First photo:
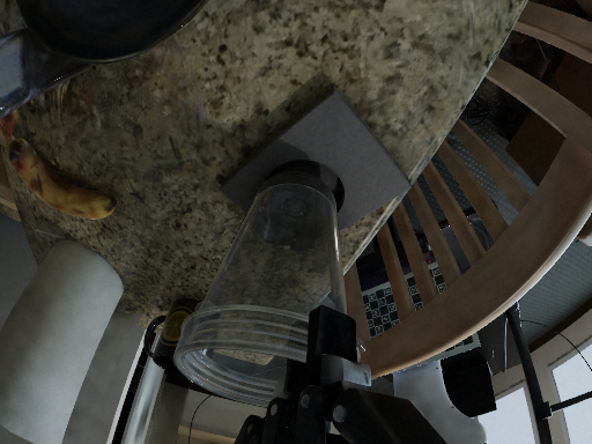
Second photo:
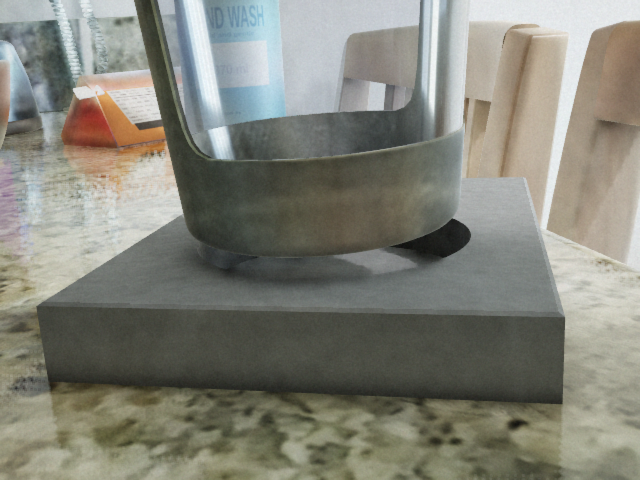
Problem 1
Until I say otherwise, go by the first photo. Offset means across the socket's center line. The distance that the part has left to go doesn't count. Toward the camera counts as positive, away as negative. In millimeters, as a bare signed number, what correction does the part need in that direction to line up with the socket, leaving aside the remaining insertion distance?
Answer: 5
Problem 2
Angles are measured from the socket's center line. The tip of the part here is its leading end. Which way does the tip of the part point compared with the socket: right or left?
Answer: Right
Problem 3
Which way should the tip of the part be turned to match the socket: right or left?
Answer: Left
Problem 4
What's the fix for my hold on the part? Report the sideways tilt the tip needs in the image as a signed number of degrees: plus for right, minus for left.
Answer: -2.0°
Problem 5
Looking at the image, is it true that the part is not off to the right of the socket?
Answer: Yes
